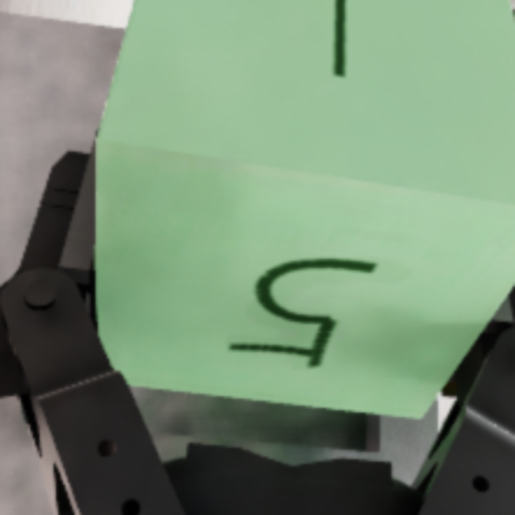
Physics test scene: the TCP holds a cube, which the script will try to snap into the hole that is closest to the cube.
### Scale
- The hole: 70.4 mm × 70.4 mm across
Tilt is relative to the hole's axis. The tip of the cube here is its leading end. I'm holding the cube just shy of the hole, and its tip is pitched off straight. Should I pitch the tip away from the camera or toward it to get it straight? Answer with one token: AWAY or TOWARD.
AWAY
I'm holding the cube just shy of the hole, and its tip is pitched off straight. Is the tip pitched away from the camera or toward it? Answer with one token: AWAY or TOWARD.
TOWARD
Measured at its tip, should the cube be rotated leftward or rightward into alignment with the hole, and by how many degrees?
Rightward, 2°
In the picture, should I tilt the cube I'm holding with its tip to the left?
No
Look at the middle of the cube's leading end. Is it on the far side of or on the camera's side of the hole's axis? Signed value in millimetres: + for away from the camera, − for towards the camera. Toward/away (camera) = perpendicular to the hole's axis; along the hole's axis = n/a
3.4
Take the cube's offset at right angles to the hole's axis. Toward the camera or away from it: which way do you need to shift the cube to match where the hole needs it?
Toward
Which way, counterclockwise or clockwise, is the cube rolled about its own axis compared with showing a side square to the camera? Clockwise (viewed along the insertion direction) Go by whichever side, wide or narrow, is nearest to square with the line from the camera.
counterclockwise
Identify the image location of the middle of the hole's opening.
[241, 294]
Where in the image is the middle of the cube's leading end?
[269, 269]
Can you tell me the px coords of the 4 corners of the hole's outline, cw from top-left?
[119, 154], [383, 186], [380, 453], [68, 425]
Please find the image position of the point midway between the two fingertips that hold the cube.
[288, 186]
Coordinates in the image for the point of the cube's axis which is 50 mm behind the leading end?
[314, 113]
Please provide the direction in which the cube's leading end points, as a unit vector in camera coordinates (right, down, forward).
[-0.20, 0.63, 0.75]
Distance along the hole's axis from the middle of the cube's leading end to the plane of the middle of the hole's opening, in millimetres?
10.7 mm
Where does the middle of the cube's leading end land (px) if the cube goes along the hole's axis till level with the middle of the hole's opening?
[265, 286]
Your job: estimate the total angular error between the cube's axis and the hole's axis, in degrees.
14 degrees
